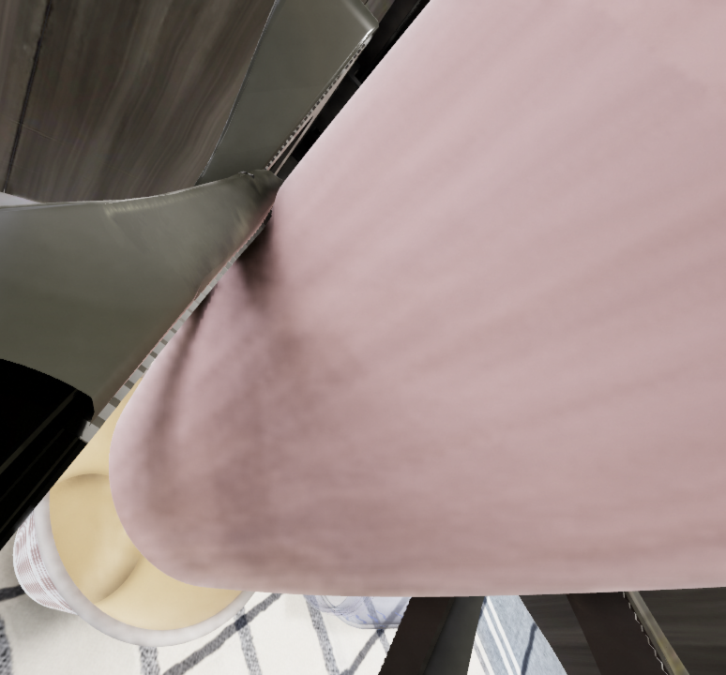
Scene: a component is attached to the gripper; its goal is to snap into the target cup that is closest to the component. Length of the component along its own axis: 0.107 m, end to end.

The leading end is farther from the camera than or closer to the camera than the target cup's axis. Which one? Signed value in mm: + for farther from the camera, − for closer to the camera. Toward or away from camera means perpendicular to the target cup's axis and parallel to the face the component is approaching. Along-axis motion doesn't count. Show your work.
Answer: Leading end at (212,463), target cup at (184,479)
Gap along the axis ≈ 8.0 mm
Pushed straight in, it lands at (198,471)
Its miss has a component of 15.9 px farther from the camera
Scale that way ≈ 3.09 px/mm
Offset = 15.9 / 3.09 = 5.1 mm
Final answer: 5.1
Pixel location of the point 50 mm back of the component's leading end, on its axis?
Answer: (341,391)
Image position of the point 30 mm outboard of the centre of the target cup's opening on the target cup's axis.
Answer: (244,445)
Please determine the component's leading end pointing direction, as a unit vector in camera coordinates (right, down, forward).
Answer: [-0.63, 0.50, 0.59]
